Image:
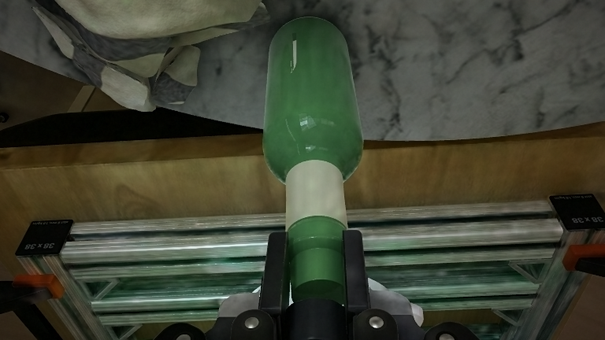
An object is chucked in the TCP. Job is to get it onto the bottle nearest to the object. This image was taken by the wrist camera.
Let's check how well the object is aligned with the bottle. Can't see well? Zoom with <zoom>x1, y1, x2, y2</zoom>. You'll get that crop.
<zoom>250, 220, 370, 340</zoom>
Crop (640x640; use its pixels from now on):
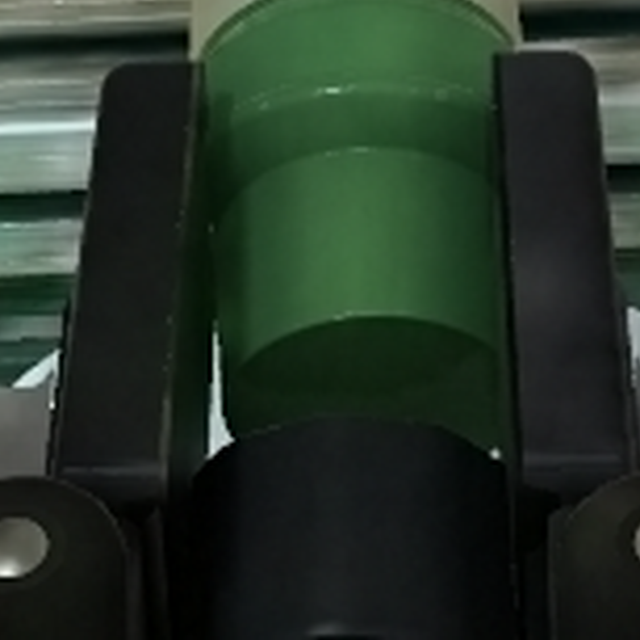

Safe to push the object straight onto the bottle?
No. Move the object 1.6 mm to the right. Then guide it straight on.

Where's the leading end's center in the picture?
x=353, y=515

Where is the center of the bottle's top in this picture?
x=373, y=407

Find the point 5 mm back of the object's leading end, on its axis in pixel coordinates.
x=354, y=586

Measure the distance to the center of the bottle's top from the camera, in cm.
17.7 cm

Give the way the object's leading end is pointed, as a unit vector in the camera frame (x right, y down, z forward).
[0.01, -0.64, 0.77]

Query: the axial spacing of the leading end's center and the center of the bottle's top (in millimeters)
7.9

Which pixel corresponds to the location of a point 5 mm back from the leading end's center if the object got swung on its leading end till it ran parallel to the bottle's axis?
x=356, y=588

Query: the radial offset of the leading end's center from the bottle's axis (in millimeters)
1.6
